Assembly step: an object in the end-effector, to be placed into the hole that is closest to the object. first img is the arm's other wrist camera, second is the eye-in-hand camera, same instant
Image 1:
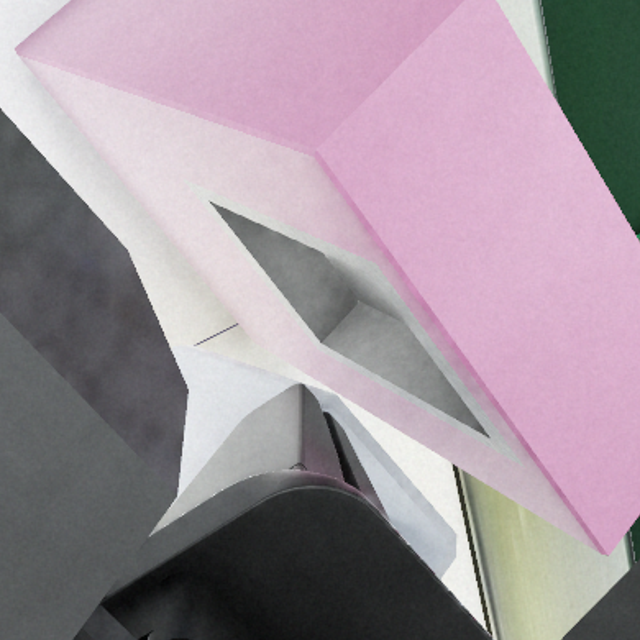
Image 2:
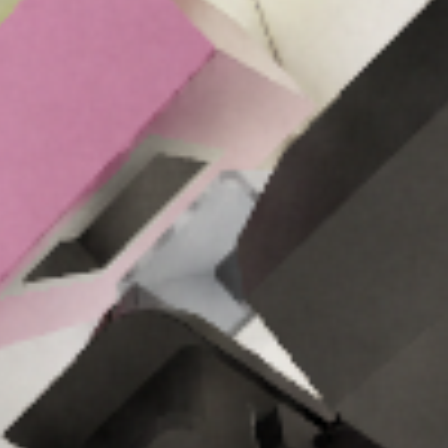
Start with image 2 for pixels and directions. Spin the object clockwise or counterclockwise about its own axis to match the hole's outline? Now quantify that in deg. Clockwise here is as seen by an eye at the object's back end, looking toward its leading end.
7° clockwise

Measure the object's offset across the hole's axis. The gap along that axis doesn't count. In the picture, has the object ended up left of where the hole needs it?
No

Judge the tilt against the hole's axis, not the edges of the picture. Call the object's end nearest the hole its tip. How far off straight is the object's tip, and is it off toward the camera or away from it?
5°, away from the camera

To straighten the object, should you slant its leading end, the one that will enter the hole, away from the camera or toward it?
toward
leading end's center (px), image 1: (315, 432)
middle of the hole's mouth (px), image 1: (342, 313)
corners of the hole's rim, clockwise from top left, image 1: (208, 200), (369, 273), (491, 439), (321, 343)
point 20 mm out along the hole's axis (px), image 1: (254, 408)
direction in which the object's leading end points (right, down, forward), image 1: [0.61, -0.65, 0.45]
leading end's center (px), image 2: (215, 223)
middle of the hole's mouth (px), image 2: (121, 218)
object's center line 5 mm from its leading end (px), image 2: (230, 240)
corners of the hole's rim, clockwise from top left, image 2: (145, 151), (210, 161), (103, 269), (17, 284)
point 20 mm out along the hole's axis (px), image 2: (182, 286)
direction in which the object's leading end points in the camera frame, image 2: [-0.61, -0.76, 0.21]
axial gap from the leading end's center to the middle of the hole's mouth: 15 mm
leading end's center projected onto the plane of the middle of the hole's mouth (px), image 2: (169, 172)
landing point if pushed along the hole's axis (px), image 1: (376, 364)

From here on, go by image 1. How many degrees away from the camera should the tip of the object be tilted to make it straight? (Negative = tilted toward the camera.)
-4°

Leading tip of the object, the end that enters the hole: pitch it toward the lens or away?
Toward the lens
